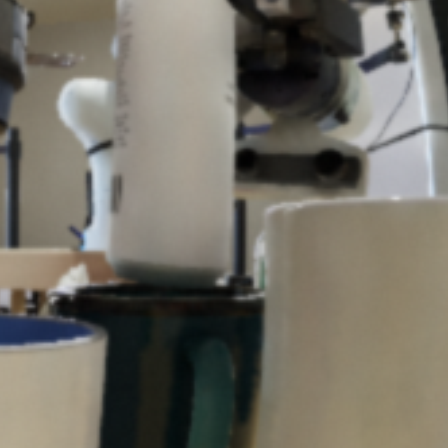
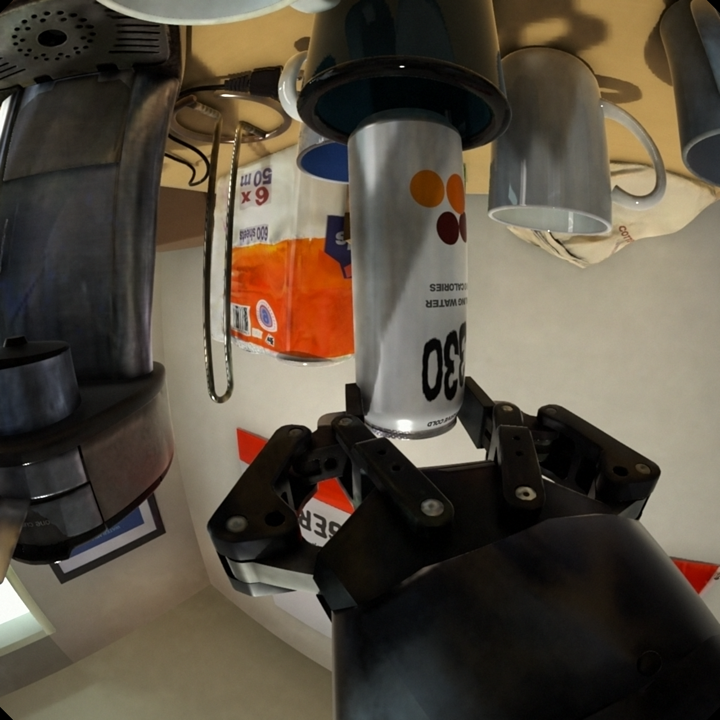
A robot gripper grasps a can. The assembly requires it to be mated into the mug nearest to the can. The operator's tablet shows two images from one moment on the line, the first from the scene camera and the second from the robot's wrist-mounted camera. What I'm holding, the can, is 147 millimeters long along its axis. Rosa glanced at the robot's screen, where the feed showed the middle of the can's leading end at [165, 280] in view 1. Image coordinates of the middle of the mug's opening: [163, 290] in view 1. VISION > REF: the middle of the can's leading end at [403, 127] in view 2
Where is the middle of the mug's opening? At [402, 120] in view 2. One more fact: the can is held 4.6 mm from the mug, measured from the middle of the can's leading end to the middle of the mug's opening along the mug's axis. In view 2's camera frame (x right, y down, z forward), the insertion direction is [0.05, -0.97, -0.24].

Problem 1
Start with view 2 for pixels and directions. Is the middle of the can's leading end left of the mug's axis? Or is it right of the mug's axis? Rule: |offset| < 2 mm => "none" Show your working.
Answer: Leading end at [403, 127], mug at [402, 120]
Gap along the axis ≈ 4.6 mm
Pushed straight in, it lands at [403, 119]
Its miss has a component of 1.3 px right
Scale that way ≈ 2.06 px/mm
Offset = 1.3 / 2.06 = 0.6 mm
Answer: none
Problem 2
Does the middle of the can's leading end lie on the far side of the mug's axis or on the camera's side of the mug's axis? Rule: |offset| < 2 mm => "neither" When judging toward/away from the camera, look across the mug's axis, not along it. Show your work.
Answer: View 2: leading end at [403, 127], mug at [402, 120]
View 1: leading end at [165, 280], mug at [163, 290]
Let g be the gap along the axis, d the offset away from view 2's camera, and s the offset to the right in view 2
s ≈ 0.7 mm
In view 2 it looks 4.0 mm out along the axis: 0.9 g + 0.44 d = 4.0
In view 1 it looks 4.5 mm out along the axis: 1.0 g - 0.08 d - 0.04 s = 4.5
Solving: g = 4.5 mm, d = -0.1 mm
Answer: neither
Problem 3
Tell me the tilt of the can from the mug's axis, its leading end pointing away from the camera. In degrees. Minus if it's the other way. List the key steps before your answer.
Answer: If it were straight, the can would be seen about 65° from end-on
It's seen about 65° from end-on
Its rear end leans 65 - 65 = 0°
Answer: 0
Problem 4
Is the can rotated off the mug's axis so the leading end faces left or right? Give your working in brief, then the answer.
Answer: Leading end at [403, 127]
50 mm back along its center line: [410, 223]
If it were straight, that would be at [399, 223]
The difference has a component of 10.6 px right
At about 2.14 px/mm, that's 10.6 / 2.14 = 5.0 mm
Its rear end leans asin(5.0 / 50) = 6° that way, so its leading end points left
Answer: Left
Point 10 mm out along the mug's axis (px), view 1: [163, 268]
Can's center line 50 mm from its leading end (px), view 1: [175, 168]
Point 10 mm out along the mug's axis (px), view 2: [401, 137]
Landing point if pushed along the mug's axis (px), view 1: [164, 290]
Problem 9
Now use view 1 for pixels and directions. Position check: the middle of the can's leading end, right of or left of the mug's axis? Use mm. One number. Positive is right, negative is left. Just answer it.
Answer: 0.7
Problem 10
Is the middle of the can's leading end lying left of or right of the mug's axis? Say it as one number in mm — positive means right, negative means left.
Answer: 0.7
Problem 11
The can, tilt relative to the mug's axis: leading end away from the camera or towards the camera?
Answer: Away
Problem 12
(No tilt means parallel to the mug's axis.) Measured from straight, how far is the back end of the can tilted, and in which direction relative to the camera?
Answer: 2°, toward the camera
